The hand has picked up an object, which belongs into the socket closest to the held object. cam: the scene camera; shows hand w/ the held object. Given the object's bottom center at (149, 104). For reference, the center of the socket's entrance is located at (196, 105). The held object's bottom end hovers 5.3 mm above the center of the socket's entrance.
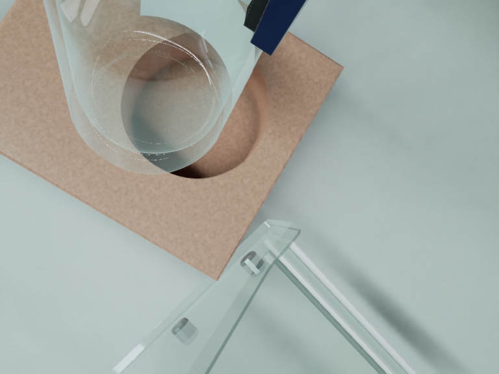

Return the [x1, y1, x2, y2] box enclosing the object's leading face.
[70, 39, 222, 175]

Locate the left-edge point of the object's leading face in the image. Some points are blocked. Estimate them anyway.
(70, 98)

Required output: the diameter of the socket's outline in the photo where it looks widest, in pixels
149 px

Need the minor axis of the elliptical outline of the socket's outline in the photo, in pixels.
143 px

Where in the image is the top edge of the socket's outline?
(196, 32)

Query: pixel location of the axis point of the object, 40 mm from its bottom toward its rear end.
(159, 24)

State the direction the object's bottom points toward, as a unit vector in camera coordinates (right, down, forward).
[-0.25, 0.26, 0.93]

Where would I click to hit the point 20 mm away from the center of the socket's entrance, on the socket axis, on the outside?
(196, 88)

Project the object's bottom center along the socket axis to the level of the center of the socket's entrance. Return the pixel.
(151, 108)

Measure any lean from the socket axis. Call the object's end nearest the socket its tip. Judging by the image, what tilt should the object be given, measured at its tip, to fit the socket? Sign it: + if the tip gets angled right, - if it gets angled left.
8°

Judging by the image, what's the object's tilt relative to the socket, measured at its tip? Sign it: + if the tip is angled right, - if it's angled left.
-8°

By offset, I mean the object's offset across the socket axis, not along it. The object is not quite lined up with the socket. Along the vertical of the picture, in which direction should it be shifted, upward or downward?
Upward

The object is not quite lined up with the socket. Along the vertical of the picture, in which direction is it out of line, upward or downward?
Downward

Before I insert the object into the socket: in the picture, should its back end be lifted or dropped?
Dropped

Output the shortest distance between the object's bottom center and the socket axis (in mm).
13.6 mm
